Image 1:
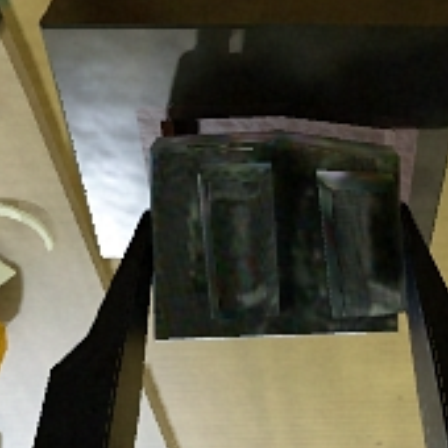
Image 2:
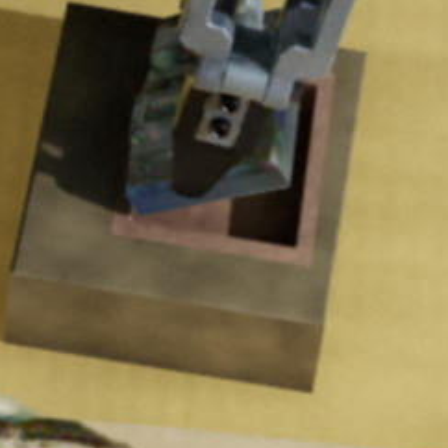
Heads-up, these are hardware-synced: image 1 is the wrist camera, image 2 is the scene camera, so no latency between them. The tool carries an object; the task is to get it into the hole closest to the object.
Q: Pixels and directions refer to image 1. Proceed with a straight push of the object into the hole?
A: Not yet. Swing the object's tail end 31° further from the camera, pivoting on its leading end. Then push it straight in.
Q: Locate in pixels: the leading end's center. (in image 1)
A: (276, 221)
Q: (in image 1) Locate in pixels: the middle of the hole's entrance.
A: (277, 180)
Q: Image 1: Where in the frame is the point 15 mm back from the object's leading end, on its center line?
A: (275, 251)
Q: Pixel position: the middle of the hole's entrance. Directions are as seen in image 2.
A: (224, 151)
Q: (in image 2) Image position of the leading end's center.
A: (227, 122)
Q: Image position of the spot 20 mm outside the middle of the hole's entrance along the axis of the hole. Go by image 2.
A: (231, 103)
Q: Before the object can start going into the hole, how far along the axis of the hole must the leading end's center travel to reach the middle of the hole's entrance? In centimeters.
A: 1.20 cm
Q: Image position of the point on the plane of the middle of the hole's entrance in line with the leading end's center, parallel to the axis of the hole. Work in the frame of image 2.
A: (223, 151)
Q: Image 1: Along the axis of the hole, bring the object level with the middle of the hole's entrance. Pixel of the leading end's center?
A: (277, 180)
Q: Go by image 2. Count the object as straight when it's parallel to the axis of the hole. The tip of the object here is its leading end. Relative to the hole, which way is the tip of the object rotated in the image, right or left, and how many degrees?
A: Right, 31 degrees
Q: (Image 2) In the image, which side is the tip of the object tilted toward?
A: Right
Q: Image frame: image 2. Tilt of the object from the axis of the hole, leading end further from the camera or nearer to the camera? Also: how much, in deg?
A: nearer, 1°
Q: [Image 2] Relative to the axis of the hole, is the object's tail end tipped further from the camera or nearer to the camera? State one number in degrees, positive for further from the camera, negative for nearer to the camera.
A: 1
